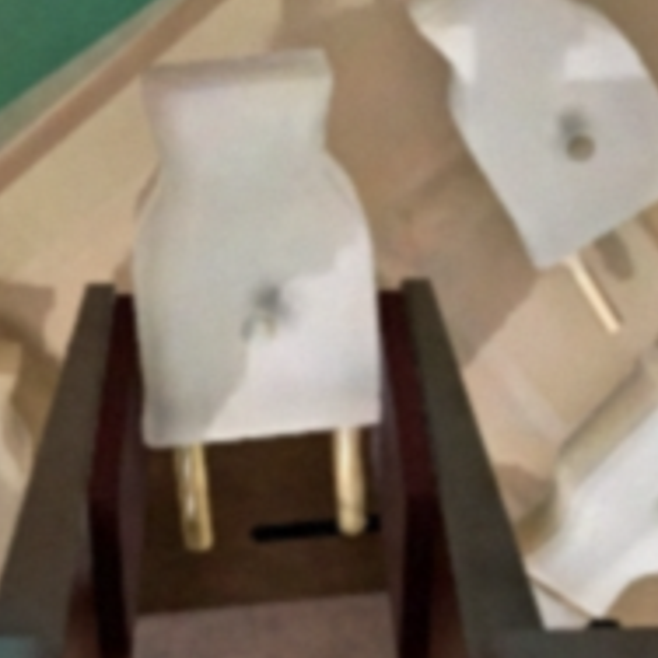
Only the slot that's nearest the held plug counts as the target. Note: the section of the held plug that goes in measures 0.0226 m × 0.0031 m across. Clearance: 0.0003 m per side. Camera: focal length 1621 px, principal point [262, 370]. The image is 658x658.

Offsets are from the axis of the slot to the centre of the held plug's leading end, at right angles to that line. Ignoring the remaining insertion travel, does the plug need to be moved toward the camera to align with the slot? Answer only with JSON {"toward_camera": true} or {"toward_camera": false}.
{"toward_camera": false}

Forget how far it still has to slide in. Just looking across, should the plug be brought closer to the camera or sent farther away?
farther away

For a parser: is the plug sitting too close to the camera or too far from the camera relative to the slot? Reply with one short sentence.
It is too close to the camera.

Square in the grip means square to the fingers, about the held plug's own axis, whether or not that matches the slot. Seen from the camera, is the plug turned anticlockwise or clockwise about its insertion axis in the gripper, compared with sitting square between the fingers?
Anticlockwise

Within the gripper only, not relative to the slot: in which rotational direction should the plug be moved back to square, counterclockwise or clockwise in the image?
Clockwise

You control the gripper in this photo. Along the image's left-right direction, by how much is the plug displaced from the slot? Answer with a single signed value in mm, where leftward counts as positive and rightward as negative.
+8.2 mm
